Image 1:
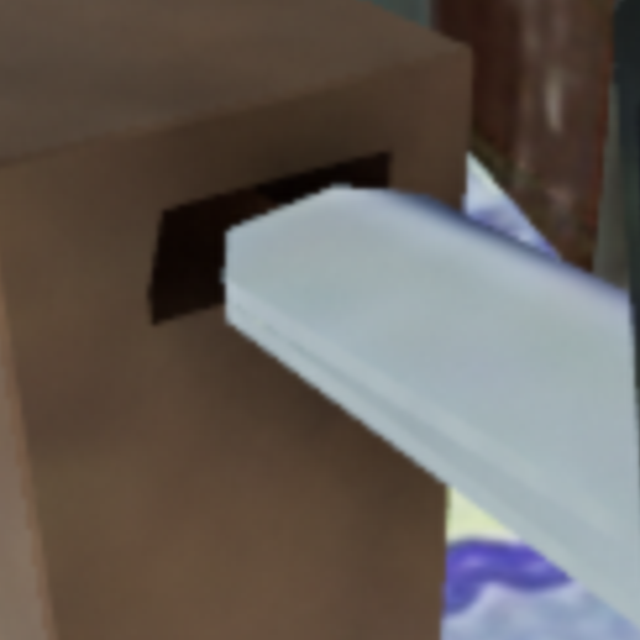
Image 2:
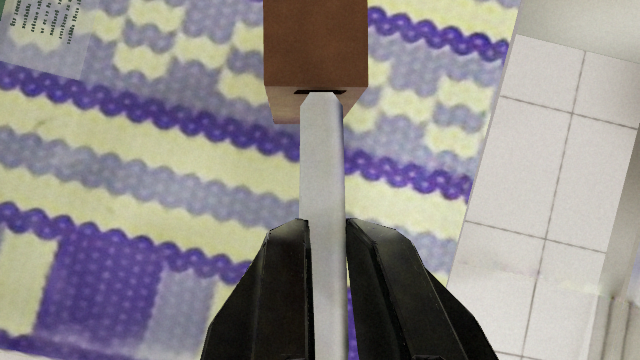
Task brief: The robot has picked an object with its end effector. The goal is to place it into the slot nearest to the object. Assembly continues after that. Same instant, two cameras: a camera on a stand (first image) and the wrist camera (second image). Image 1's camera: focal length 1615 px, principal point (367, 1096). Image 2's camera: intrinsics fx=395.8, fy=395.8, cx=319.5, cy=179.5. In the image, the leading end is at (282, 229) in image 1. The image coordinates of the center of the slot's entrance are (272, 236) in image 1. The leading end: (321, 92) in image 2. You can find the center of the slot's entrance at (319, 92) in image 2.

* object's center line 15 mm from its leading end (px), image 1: (488, 354)
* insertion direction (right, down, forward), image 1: [-0.59, -0.62, 0.52]
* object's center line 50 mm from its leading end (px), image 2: (322, 288)
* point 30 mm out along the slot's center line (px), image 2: (320, 209)
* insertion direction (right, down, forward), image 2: [-0.01, -1.00, 0.02]
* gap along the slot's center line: 0.2 mm
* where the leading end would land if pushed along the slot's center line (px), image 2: (321, 91)
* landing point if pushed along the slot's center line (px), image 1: (279, 227)
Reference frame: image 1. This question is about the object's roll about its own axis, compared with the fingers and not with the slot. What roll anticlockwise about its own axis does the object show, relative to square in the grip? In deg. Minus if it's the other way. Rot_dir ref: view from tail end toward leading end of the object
6
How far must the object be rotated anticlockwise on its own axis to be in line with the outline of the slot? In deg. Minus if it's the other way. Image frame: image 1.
-6
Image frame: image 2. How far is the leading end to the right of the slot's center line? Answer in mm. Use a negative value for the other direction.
0.4
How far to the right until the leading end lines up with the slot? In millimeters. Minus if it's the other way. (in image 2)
-0.4
